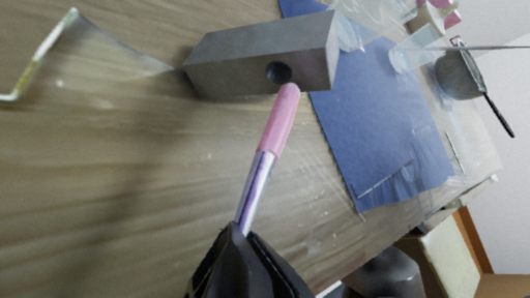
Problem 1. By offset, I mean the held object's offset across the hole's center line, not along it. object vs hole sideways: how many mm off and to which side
8.6 mm, right
